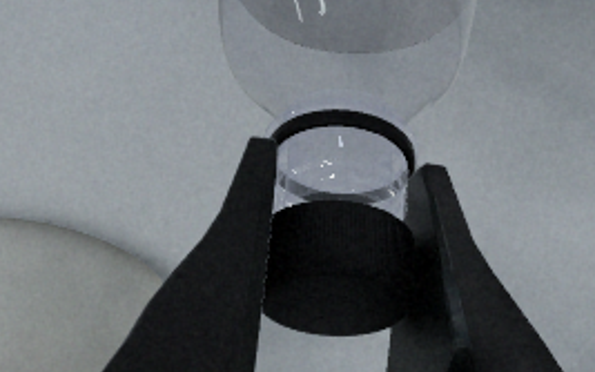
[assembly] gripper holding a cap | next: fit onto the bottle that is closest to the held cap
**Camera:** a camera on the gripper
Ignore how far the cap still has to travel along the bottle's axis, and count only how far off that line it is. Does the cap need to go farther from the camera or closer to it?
Farther from the camera, by 1.9 mm.
